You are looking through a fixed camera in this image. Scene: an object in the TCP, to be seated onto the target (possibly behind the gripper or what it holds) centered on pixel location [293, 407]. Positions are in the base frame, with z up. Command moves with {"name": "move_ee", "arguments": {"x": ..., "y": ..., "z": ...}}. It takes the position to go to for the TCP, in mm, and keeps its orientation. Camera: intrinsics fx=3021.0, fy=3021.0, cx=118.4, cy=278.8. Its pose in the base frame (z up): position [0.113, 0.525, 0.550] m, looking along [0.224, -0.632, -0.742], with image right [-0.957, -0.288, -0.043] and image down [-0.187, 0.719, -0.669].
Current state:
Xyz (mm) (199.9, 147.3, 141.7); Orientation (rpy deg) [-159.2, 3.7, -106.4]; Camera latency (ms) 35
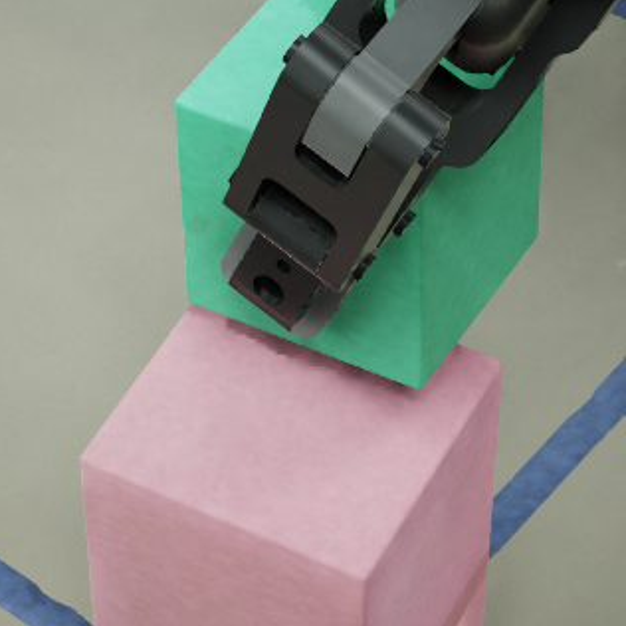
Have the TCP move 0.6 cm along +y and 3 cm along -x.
{"name": "move_ee", "arguments": {"x": 169.9, "y": 153.3, "z": 141.7}}
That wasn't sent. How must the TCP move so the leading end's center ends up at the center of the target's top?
{"name": "move_ee", "arguments": {"x": 205.4, "y": 179.2, "z": 136.3}}
